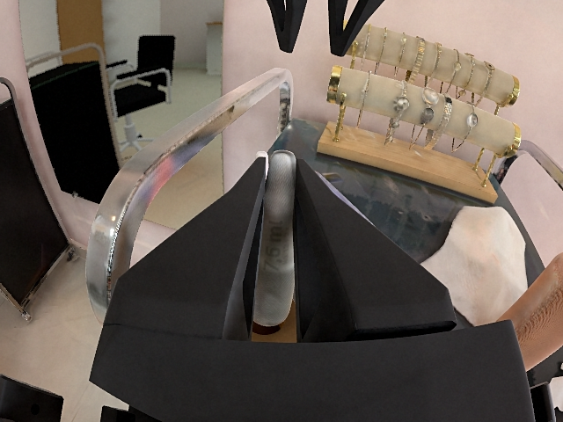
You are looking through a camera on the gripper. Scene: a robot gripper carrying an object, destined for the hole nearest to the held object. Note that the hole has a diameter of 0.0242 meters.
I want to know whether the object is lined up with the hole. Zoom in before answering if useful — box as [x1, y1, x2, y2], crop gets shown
[140, 150, 380, 390]
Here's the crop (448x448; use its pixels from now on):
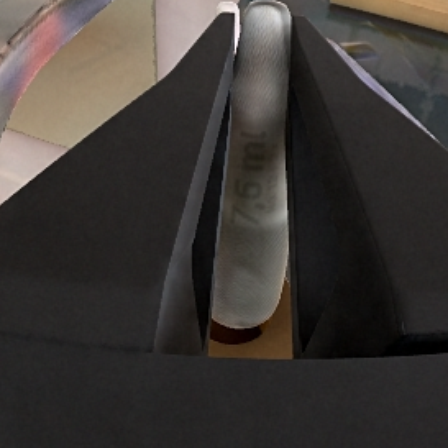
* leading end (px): (239, 302)
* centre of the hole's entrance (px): (231, 308)
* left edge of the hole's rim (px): (190, 303)
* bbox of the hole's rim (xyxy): [190, 274, 272, 344]
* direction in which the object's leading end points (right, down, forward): [-0.09, 0.85, 0.53]
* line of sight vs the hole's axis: 29.2°
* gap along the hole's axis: 5 mm
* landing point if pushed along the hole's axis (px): (238, 310)
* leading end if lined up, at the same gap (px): (232, 299)
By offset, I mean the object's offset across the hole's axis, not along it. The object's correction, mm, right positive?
-2 mm
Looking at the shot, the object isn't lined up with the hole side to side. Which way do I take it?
Left
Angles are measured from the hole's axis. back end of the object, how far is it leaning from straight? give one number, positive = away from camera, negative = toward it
+7.8°
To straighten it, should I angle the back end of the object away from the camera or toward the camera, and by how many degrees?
Toward the camera, 7.8 degrees
